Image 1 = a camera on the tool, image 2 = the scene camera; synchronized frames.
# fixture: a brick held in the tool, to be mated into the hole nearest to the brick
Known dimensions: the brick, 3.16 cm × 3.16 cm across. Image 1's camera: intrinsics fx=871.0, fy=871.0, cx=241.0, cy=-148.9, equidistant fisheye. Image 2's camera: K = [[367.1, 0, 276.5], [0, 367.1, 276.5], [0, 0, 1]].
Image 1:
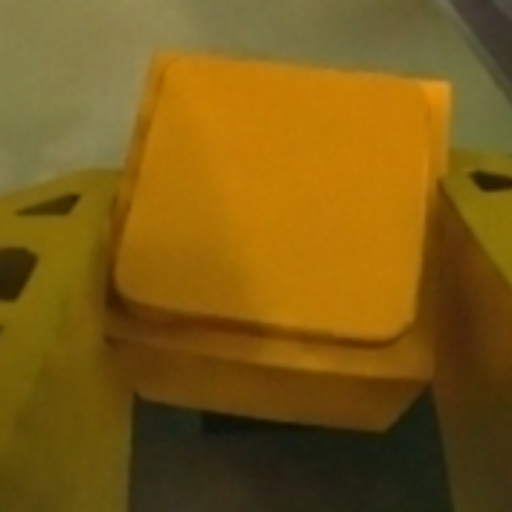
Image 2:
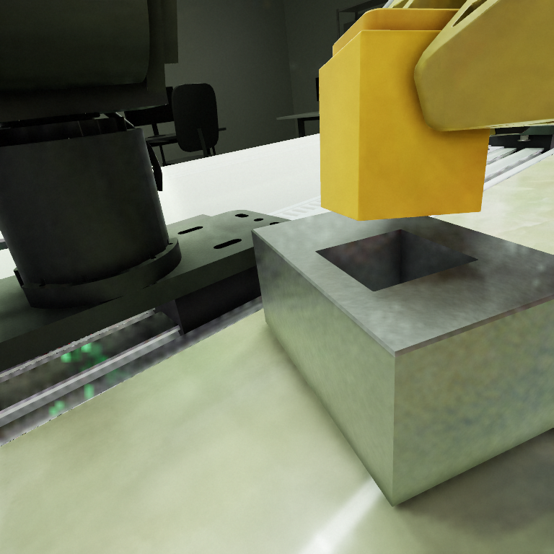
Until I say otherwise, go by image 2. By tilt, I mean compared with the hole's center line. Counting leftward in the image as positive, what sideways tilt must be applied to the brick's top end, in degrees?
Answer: 1.8°

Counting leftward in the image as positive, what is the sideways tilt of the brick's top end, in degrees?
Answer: -1.8°

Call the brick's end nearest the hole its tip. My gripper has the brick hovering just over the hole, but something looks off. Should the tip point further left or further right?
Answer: Further right.

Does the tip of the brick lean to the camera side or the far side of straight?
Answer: It leans to the camera side, by 9.0°.

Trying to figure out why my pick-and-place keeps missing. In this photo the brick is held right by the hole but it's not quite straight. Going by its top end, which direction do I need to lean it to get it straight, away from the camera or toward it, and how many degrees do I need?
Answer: Toward the camera, 9.0°

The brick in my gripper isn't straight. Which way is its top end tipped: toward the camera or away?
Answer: Away from the camera.

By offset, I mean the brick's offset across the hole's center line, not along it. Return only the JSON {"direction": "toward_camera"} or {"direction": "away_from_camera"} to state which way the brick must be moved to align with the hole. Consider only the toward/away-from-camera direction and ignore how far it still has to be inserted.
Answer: {"direction": "toward_camera"}

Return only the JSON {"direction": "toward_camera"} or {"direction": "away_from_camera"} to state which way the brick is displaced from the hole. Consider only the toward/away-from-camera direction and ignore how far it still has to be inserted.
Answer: {"direction": "away_from_camera"}

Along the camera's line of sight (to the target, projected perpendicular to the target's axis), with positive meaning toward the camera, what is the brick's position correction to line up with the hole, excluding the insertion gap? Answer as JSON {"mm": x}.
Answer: {"mm": 2.2}
